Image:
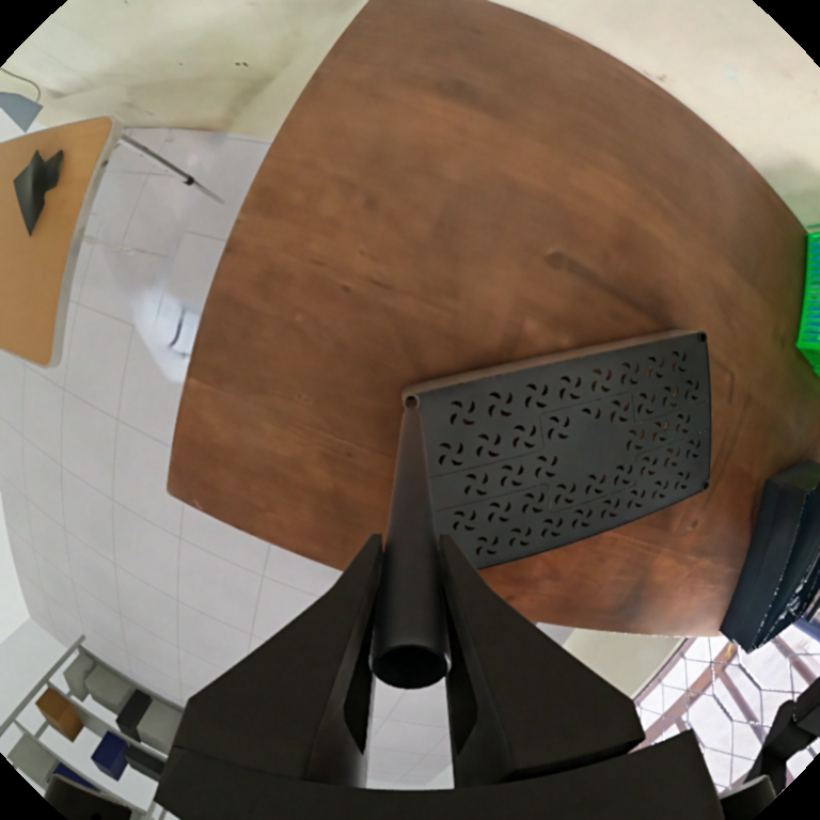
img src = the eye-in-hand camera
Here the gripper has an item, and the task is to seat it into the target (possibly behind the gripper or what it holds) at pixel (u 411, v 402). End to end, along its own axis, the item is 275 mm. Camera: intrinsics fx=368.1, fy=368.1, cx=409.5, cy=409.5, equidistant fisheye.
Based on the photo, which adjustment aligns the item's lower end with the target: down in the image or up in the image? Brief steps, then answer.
Leading end at (412, 413), target at (411, 402)
Gap along the axis ≈ 33.6 mm
Pushed straight in, it lands at (411, 406)
Its miss has a component of 4.3 px down in the image
Scale that way ≈ 1.0 px/mm
Offset = 4.3 / 1.0 = 4.3 mm
=> Up
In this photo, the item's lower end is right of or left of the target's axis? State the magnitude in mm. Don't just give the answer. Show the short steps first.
Leading end at (412, 413), target at (411, 402)
Gap along the axis ≈ 33.6 mm
Pushed straight in, it lands at (411, 406)
Its miss has a component of 0.1 px right
Scale that way ≈ 1.02 px/mm
Offset = 0.1 / 1.02 = 0.1 mm
=> Right, 0.1 mm
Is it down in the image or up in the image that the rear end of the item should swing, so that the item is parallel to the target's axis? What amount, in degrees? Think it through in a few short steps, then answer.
Leading end at (412, 413)
50 mm back along its center line: (412, 424)
If it were straight, that would be at (413, 425)
The difference has a component of 0.6 px up in the image
At about 1.28 px/mm, that's 0.6 / 1.28 = 0.5 mm
Its rear end leans asin(0.5 / 50) = 1° that way, so its leading end points down in the image
=> Down, 1 degree
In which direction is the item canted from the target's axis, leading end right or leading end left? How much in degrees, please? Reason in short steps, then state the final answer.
Leading end at (412, 413)
50 mm back along its center line: (412, 424)
If it were straight, that would be at (413, 425)
The difference has a component of 1.6 px left
At about 1.31 px/mm, that's 1.6 / 1.31 = 1.2 mm
Its rear end leans asin(1.2 / 50) = 1° that way, so its leading end points right
=> Right, 1 degree
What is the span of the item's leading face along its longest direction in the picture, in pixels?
14 px
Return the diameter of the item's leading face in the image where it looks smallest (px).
14 px
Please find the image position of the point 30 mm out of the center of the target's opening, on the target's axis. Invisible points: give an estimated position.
(411, 407)
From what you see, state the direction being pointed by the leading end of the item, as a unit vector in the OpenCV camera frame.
[0.01, -0.17, 0.99]
